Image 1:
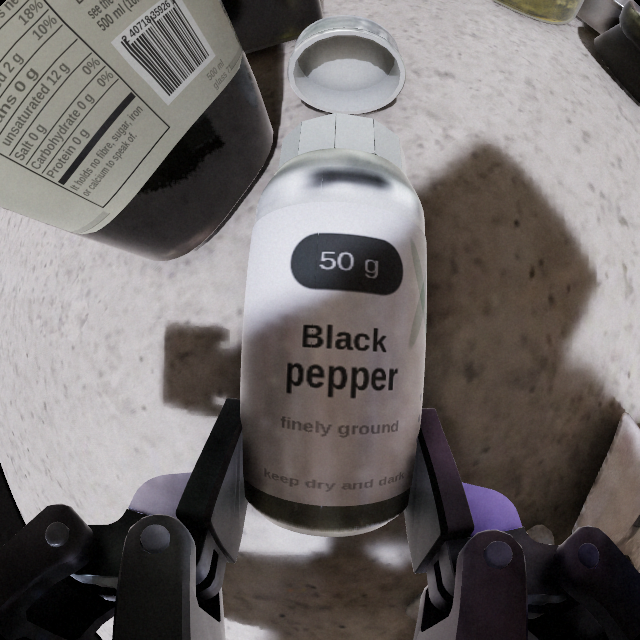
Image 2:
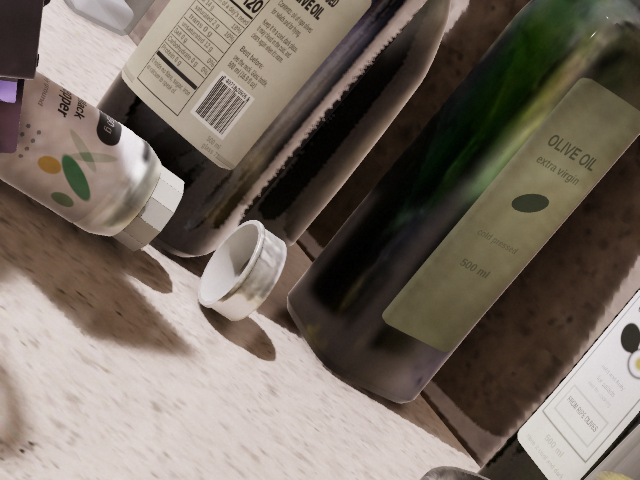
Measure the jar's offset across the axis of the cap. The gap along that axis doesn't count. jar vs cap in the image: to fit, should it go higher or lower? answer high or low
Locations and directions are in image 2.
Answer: high
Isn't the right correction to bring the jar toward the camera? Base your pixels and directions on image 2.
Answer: Yes
